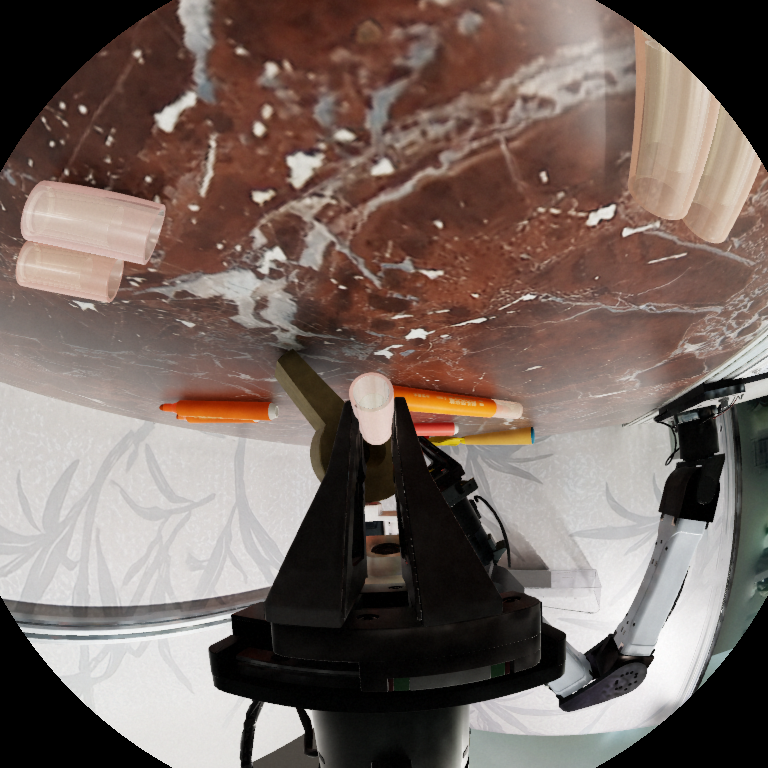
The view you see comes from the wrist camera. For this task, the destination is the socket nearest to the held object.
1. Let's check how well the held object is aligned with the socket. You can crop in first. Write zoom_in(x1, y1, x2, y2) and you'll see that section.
zoom_in(310, 340, 480, 510)
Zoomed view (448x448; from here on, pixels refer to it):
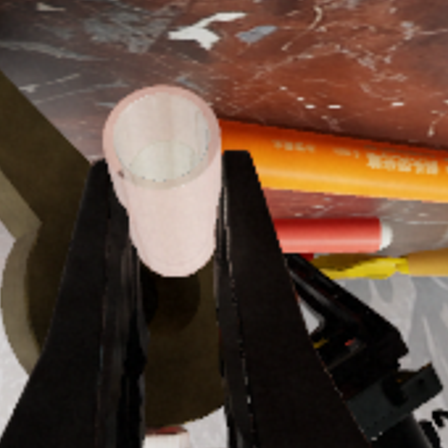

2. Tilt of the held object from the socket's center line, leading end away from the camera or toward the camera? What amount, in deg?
away, 21°

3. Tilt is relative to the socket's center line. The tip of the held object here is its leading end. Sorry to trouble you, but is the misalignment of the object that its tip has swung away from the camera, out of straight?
Yes

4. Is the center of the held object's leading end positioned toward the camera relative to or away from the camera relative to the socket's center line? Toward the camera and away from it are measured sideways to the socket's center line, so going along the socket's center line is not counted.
away

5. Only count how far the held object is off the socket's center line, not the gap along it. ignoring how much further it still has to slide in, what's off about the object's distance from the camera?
it's too far

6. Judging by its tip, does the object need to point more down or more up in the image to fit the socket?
up

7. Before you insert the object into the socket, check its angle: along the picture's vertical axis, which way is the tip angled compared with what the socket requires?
Down

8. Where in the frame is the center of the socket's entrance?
(159, 293)

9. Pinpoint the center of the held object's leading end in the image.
(175, 234)

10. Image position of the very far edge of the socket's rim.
(199, 282)

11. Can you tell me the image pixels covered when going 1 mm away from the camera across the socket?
5.5

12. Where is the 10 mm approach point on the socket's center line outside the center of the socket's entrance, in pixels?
(181, 289)

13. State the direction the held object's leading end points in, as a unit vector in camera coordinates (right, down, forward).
[0.03, 0.47, 0.88]

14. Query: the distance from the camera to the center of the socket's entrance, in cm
13.7 cm

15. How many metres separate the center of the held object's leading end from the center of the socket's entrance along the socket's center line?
0.0093 m

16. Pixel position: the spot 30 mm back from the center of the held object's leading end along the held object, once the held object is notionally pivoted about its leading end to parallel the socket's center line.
(261, 204)

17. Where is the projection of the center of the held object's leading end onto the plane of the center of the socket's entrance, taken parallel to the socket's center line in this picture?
(155, 241)
